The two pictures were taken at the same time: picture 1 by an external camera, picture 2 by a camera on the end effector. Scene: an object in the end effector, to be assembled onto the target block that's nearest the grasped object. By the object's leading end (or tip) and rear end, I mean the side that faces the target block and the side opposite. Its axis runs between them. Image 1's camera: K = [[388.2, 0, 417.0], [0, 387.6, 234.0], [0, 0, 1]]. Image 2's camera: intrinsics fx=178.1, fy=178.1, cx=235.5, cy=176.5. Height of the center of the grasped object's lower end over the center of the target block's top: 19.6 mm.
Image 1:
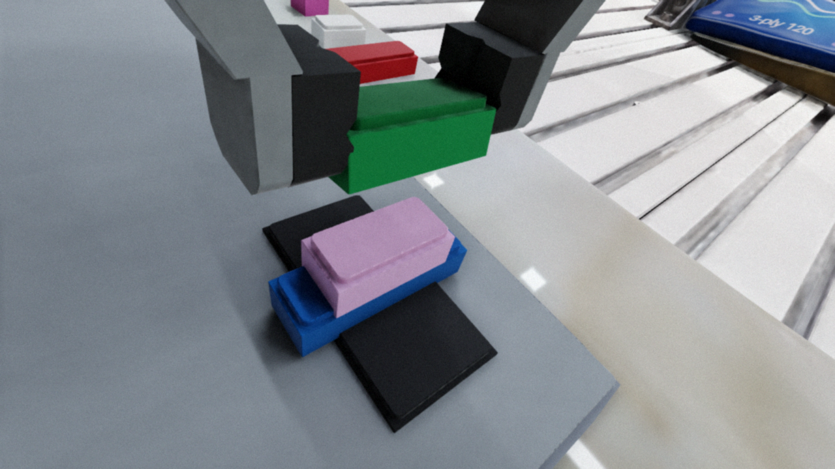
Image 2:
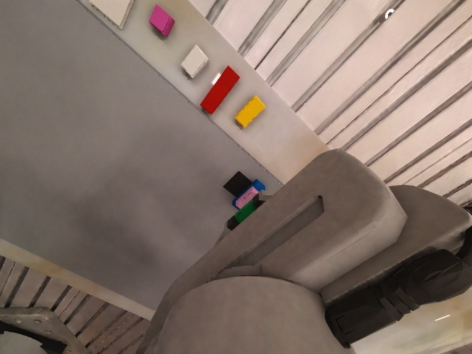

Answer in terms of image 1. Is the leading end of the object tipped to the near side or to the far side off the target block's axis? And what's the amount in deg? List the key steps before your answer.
If it were straight, the object would be seen about 55° from end-on
It's seen about 65° from end-on
Its rear end leans 65 - 55 = 10° to the far side, so its leading end points to the near side
Final answer: 10° to the near side
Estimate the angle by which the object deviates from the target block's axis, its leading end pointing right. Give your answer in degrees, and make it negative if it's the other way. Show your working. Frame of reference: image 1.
Leading end at [400, 155]
10 mm back along its center line: [404, 103]
If it were straight, that would be at [409, 108]
The difference has a component of 6.4 px left
At about 5.73 px/mm, that's 6.4 / 5.73 = 1.1 mm
Its rear end leans asin(1.1 / 10) = 6° that way, so its leading end points right
Final answer: 6
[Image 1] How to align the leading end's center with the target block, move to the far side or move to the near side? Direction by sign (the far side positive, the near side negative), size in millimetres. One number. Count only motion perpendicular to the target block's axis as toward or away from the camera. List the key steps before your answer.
Image 1: leading end at [400, 155], target block at [383, 232]
Image 2: leading end at [249, 210], target block at [248, 202]
Let g be the gap along the axis, d the offset away from image 1's camera, and s the offset to the right in image 1
s ≈ 0.2 mm
In image 1 it looks 15.1 mm out along the axis: 0.69 g + 0.73 d = 15.1
In image 2 it looks 8.9 mm out along the axis: 0.56 g - 0.83 d = 8.9
Solving: g = 19.4 mm, d = 2.4 mm
Final answer: -2.4
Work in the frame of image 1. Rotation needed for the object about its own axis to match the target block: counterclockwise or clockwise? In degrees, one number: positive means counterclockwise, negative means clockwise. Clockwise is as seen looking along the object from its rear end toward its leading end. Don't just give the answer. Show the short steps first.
Across its leading end, its midline runs from [324, 173] to [459, 141]
Matched to the target block, that would run from [325, 174] to [459, 140]
So it's rolled about 1° clockwise
Final answer: 1
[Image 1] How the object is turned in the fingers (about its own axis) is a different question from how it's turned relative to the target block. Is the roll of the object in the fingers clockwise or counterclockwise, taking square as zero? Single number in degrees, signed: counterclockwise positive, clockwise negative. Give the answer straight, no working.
-1
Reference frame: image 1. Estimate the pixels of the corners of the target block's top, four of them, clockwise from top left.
[307, 234], [416, 194], [452, 230], [341, 281]
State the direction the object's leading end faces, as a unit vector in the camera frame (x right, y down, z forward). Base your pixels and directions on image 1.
[-0.10, 0.81, 0.58]
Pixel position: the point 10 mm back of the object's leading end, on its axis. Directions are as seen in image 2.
[248, 214]
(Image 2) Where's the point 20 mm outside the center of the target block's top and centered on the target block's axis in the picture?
[249, 212]
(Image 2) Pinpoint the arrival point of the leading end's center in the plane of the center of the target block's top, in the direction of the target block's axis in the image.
[248, 200]
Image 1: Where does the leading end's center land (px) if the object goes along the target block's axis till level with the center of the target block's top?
[386, 225]
